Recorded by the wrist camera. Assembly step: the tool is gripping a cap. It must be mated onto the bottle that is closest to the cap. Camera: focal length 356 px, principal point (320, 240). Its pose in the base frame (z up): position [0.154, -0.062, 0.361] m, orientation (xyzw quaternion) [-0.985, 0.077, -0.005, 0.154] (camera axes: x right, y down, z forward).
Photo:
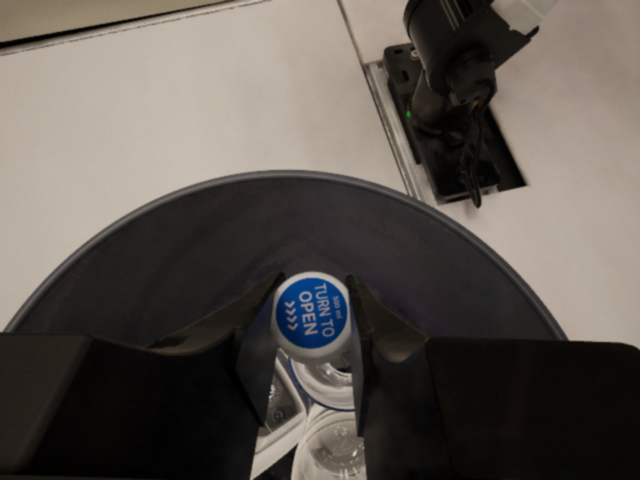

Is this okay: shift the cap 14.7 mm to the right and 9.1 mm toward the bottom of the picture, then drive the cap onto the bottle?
No. Tilt the cap's rear end 8.0 degrees toward the bottom of the picture, pivoting on its leading end. Then make that move, and push it straight on.

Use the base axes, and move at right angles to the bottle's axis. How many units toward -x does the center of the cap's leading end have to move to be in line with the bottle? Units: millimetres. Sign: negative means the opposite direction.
-13.2

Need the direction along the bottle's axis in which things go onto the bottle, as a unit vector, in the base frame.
[0.00, 0.00, -1.00]

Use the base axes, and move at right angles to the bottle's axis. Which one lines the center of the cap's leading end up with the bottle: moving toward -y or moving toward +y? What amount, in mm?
-y, 11.2 mm

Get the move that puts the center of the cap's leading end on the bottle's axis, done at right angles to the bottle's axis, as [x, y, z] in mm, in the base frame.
[13.2, -11.2, 0.0]
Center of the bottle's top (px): (351, 347)
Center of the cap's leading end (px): (314, 322)
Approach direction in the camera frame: [0.01, 0.30, 0.95]

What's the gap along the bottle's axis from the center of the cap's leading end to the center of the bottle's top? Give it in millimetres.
Hard to tell from nearly end-on: probably 1 to 17 mm. A look from the side would help.
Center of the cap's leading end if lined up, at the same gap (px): (353, 347)
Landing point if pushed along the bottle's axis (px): (314, 324)
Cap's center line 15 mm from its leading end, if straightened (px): (312, 318)
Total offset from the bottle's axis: 17.3 mm
